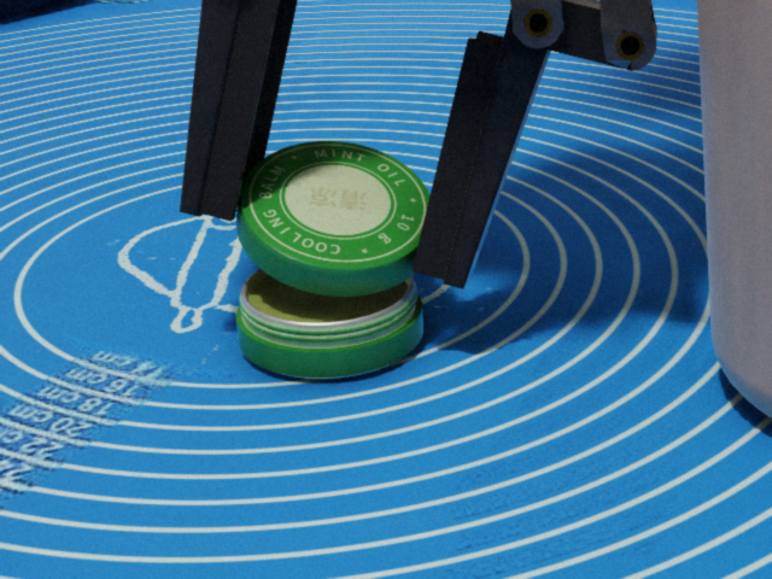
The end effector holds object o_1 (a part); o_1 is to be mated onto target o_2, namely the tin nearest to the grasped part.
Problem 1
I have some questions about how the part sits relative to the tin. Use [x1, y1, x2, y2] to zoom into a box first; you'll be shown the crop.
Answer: [160, 80, 510, 430]
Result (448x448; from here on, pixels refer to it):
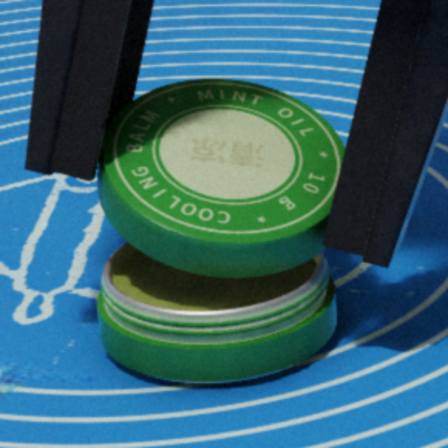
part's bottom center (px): (222, 189)
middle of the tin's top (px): (213, 262)
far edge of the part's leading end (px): (222, 108)
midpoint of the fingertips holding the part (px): (216, 207)
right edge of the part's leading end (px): (347, 194)
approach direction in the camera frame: [0.05, 0.90, 0.43]
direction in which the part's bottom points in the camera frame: [-0.12, 0.71, 0.69]
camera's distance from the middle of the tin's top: 36.3 cm
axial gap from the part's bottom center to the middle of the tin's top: 11 mm
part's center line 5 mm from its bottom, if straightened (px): (221, 164)
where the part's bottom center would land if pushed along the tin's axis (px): (226, 243)

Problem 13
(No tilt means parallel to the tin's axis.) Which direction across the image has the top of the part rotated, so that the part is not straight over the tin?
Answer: Right

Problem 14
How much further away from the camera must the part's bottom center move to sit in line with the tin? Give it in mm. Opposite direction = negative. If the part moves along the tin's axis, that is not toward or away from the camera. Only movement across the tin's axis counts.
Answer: -8

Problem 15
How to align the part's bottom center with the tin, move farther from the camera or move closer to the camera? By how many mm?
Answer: 8 mm closer

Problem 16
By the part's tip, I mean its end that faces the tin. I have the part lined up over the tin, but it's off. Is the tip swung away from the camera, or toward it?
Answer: Away from the camera.

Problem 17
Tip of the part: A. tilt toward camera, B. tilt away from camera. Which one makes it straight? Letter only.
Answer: A
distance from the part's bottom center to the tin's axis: 8 mm
